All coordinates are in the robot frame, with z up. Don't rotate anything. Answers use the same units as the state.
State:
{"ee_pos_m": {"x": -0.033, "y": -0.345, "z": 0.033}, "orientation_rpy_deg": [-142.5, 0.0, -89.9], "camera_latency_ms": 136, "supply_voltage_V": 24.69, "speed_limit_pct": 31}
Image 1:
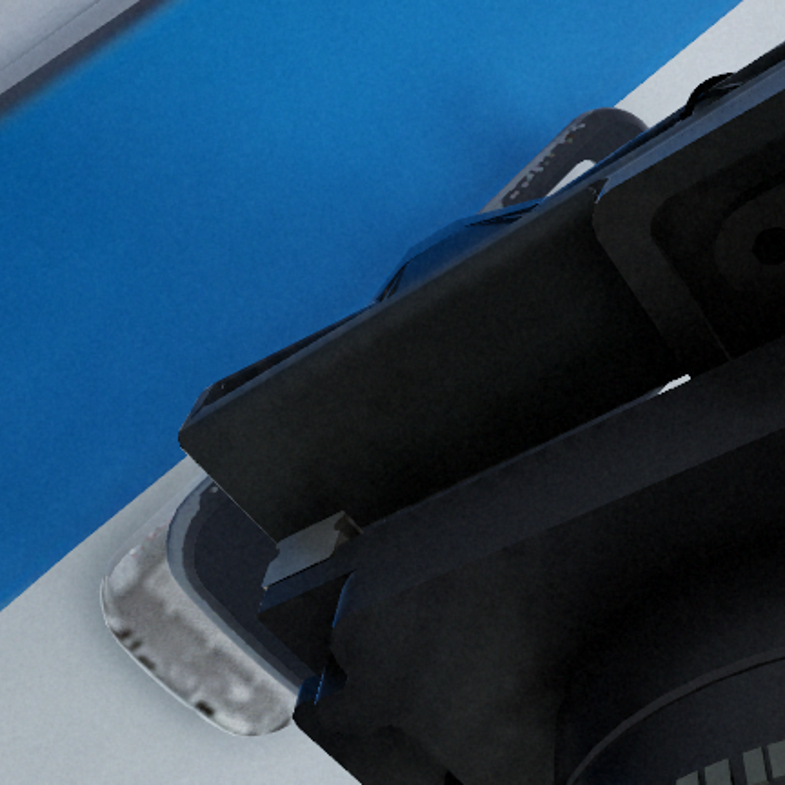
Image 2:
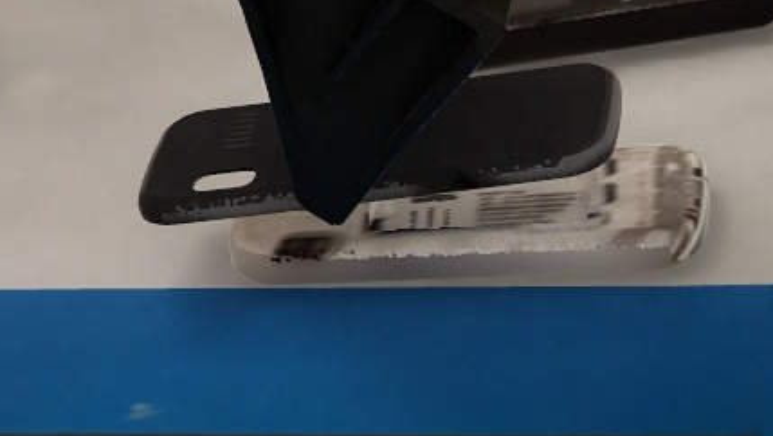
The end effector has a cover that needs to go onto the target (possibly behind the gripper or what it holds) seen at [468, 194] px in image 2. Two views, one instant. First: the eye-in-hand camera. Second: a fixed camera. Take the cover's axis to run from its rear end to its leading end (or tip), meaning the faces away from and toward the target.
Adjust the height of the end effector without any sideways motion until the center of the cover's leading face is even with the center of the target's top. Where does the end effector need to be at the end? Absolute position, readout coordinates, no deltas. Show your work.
Now at {"x": -0.033, "y": -0.345, "z": 0.033}
Move by {"x": 0.000, "y": 0.000, "z": -0.018}
x: -0.033 + 0.000 = -0.033
y: -0.345 + 0.000 = -0.345
z: 0.033 - 0.018 = 0.015
So: {"x": -0.033, "y": -0.345, "z": 0.015}
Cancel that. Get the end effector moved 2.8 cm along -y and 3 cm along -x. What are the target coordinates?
{"x": -0.063, "y": -0.373, "z": 0.033}
